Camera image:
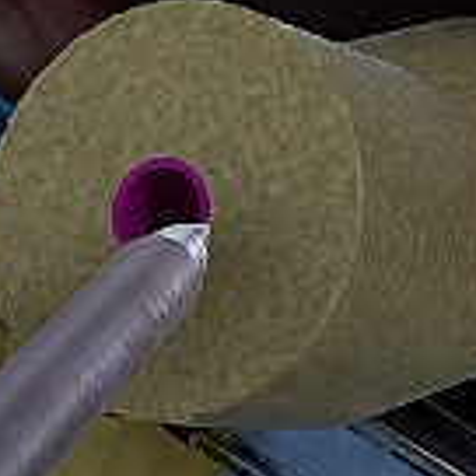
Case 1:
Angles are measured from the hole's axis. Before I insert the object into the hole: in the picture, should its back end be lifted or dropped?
Lifted
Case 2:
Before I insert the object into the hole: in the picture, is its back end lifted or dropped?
Dropped
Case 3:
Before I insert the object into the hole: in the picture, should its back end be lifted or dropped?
Lifted
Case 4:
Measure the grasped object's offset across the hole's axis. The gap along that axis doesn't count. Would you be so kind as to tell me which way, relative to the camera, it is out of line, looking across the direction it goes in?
Toward the camera
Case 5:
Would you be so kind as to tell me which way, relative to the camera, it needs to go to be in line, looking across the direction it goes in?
Away from the camera
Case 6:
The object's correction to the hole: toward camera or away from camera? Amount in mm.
Away from camera, 8 mm.
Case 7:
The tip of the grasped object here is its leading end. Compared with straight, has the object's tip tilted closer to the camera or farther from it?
Farther from the camera.
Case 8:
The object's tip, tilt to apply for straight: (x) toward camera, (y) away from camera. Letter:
x
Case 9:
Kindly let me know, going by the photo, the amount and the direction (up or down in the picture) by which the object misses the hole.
Down, 1 mm
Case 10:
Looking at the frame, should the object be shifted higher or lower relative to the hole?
Higher
